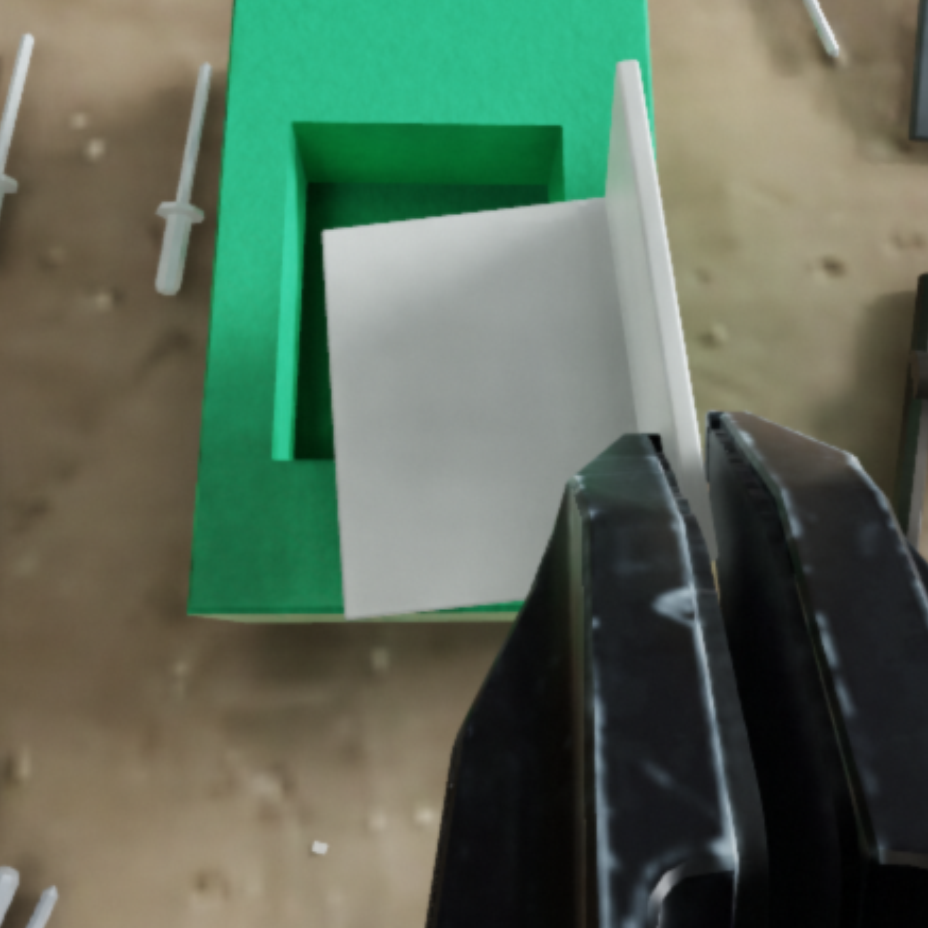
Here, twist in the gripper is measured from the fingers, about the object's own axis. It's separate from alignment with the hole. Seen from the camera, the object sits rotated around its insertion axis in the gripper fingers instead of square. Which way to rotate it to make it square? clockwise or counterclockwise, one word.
clockwise
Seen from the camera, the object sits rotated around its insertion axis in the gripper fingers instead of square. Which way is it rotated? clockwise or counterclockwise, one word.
counterclockwise
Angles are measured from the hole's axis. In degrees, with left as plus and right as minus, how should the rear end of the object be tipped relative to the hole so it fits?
-6°
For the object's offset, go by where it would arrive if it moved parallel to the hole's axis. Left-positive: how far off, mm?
-7.6 mm
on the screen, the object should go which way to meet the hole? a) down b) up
b
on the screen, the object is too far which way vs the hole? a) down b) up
a
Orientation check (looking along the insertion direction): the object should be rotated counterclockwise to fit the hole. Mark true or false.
False
